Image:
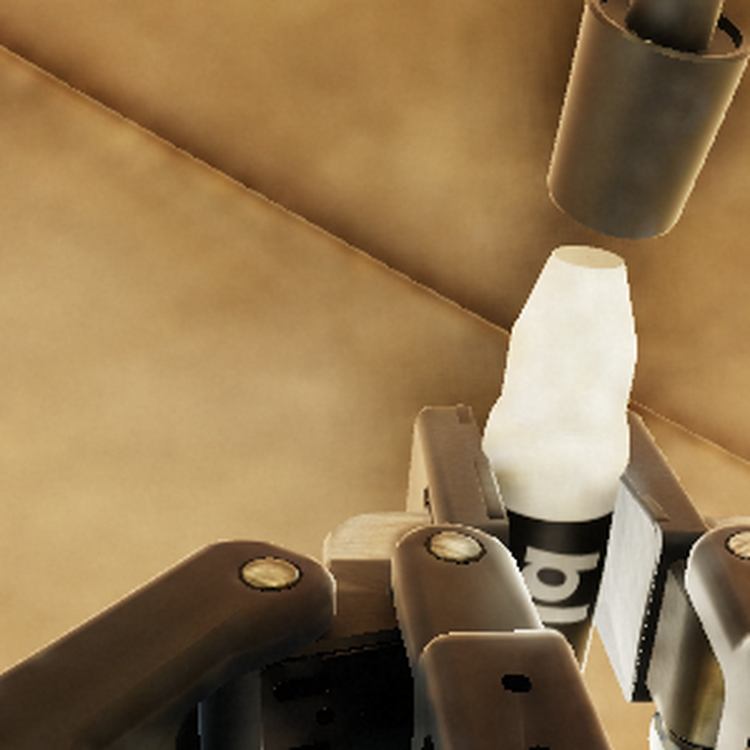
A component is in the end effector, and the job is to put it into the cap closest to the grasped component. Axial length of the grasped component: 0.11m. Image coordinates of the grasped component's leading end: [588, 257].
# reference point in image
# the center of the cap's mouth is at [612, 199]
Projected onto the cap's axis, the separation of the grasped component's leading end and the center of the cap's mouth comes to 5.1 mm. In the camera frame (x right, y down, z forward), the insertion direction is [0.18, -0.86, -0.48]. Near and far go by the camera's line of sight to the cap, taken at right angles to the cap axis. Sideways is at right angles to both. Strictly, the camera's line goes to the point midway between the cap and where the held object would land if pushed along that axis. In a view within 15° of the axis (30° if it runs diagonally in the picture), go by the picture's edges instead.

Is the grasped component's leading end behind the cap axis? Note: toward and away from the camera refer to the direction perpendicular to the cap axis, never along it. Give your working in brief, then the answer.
Leading end at [588, 257], cap at [612, 199]
Gap along the axis ≈ 5.1 mm
Pushed straight in, it lands at [601, 219]
Its miss has a component of 22.5 px toward the viewer
Scale that way ≈ 4.47 px/mm
Offset = 22.5 / 4.47 = 5.0 mm
=> no

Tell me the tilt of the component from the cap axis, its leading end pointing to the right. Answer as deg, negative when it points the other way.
-10

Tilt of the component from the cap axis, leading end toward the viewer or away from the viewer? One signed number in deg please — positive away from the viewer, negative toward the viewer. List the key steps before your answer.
Leading end at [588, 257]
30 mm back along its center line: [546, 496]
If it were straight, that would be at [519, 451]
The difference has a component of 41.2 px toward the viewer
At about 5.44 px/mm, that's 41.2 / 5.44 = 7.6 mm
Its back end leans asin(7.6 / 30) = 15° that way, so its leading end points away from the viewer
=> 15

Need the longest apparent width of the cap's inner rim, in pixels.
130

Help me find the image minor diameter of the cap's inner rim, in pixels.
63

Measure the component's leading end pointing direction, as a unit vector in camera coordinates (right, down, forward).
[0.10, -0.97, -0.20]

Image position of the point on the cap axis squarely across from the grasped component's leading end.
[599, 236]
